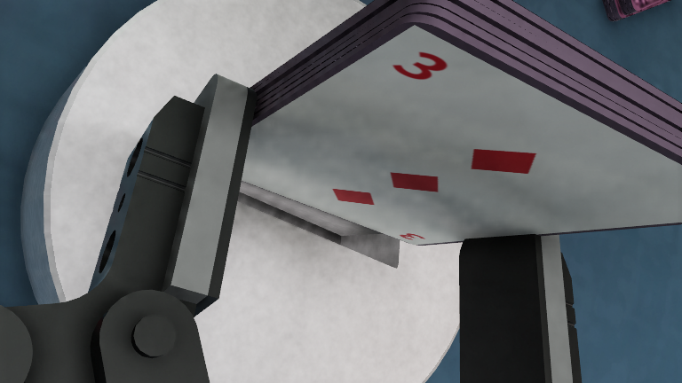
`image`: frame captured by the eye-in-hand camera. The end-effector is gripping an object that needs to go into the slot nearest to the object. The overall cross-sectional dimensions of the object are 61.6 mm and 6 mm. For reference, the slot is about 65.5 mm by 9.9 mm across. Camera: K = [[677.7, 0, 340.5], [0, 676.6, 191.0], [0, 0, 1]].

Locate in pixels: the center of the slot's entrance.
(303,208)
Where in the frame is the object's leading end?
(310,193)
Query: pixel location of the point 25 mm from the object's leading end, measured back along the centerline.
(362,180)
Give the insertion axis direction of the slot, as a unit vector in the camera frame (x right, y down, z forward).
[-0.51, 0.08, 0.85]
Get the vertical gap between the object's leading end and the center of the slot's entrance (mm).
15.8
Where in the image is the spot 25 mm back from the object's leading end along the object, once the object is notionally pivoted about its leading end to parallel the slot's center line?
(370,184)
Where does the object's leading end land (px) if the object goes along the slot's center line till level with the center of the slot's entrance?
(280,198)
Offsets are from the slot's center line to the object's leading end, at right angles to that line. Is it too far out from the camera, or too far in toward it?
Too far in toward the camera, 6.0 mm.
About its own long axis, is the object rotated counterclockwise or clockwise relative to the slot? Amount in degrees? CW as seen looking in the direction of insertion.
2° counterclockwise
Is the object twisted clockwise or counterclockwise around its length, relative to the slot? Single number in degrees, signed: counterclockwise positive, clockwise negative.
2
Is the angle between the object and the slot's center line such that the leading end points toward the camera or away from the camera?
Away
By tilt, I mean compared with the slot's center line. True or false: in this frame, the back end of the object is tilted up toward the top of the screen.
True
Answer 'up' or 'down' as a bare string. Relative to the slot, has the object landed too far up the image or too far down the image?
up
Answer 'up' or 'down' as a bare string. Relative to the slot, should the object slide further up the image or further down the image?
down
